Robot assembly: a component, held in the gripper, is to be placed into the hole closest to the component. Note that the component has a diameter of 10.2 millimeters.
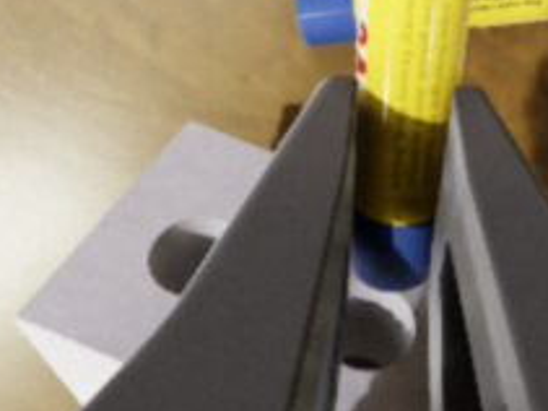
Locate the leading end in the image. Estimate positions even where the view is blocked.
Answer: [391, 271]
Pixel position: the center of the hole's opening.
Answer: [367, 324]
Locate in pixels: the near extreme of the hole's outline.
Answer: [357, 369]
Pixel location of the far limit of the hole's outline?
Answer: [376, 283]
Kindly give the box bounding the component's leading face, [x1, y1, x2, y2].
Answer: [348, 244, 432, 300]
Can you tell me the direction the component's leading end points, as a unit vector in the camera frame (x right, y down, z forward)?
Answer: [-0.10, 0.80, 0.59]
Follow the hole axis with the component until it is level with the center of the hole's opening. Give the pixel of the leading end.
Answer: [379, 323]
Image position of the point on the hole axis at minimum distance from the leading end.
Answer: [377, 271]
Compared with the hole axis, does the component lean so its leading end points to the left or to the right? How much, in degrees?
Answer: Right, 5°
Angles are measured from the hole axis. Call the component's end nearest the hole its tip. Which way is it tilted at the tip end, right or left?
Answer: right
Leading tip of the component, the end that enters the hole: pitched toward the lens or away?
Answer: Toward the lens
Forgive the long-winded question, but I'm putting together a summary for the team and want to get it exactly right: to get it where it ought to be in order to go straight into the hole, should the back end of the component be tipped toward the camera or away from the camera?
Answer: Toward
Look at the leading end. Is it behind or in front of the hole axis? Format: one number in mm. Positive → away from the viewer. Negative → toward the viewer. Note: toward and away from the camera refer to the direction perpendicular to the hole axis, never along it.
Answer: 0
